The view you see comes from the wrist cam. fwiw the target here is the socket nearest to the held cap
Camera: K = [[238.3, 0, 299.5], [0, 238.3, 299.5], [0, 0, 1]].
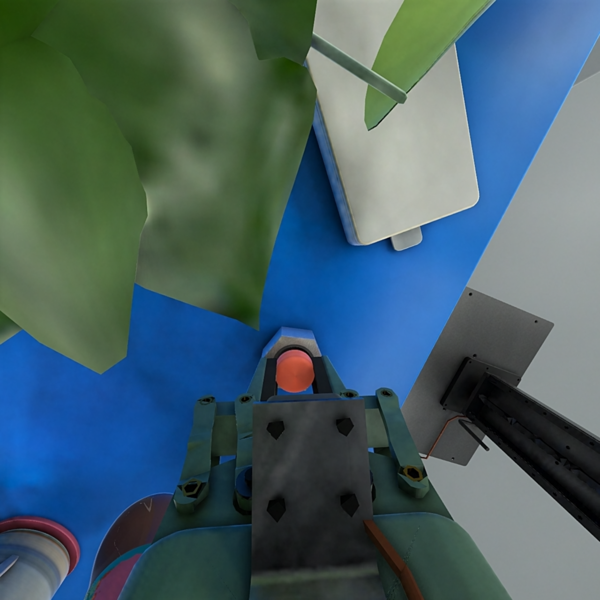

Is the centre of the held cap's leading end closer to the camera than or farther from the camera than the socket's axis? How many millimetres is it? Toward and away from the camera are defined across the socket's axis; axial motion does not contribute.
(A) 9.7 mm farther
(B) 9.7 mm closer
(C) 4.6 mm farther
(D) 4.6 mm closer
D

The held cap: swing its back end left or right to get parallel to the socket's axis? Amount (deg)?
left, 1°

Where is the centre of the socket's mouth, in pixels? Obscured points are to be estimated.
[293, 364]

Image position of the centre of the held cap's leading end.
[294, 365]

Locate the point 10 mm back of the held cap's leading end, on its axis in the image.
[294, 372]

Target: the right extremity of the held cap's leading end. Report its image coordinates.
[312, 364]

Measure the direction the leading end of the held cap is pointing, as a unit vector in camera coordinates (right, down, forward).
[-0.08, -0.20, 0.98]

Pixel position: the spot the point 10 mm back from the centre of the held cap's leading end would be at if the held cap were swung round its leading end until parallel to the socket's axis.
[294, 372]

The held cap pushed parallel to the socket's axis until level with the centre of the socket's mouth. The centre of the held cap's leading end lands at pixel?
[293, 359]
